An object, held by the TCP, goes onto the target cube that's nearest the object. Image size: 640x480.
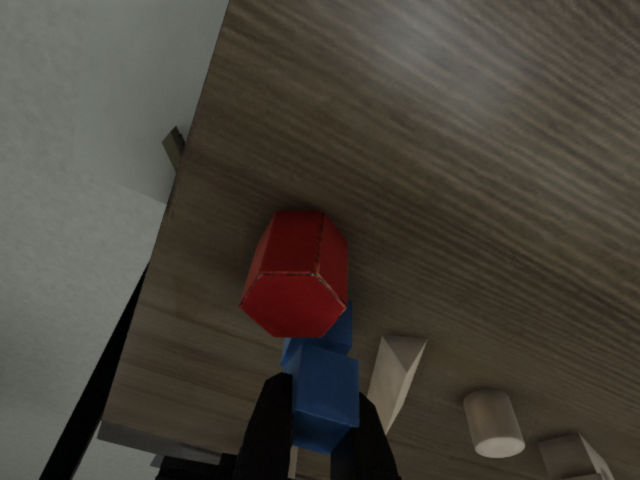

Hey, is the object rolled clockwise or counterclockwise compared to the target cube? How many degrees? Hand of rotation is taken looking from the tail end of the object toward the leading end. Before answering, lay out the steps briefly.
Across its leading end, its midline runs from (290, 358) to (345, 375)
Matched to the target cube, that would run from (289, 360) to (346, 373)
So it's rolled about 8° clockwise
Final answer: 8 degrees clockwise
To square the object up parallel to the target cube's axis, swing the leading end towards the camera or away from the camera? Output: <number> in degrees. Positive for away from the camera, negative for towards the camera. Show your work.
If it were straight, the object would be seen about 57° from end-on
It's seen about 57° from end-on
Its tail end leans 57 - 57 = 0°
Final answer: 0
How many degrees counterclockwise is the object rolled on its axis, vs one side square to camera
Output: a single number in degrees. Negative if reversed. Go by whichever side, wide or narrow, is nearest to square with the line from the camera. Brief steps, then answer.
Across its leading end, its midline runs from (290, 358) to (345, 375)
Square to the camera, that would run from (288, 364) to (348, 369)
So it's rolled about 22° clockwise
Final answer: -22
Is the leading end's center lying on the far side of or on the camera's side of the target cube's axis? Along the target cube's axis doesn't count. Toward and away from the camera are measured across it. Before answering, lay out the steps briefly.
Leading end at (318, 366), target cube at (314, 356)
Gap along the axis ≈ 11.4 mm
Pushed straight on, it lands at (320, 345)
Its miss has a component of 11.0 px towards the camera
Scale that way ≈ 1.22 px/mm
Offset = 11.0 / 1.22 = 9.0 mm
Final answer: camera's side
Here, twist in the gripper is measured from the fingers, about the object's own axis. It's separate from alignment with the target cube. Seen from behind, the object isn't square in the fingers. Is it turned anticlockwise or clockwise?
clockwise
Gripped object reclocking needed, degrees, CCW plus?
+8°
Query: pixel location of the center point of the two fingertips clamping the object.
(312, 401)
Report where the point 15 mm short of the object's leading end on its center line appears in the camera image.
(315, 398)
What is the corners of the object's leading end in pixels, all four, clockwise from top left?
(303, 341), (359, 359), (331, 389), (279, 373)
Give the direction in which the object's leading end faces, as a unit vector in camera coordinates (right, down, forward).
[0.07, -0.62, 0.78]
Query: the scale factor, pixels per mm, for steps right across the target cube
2.0
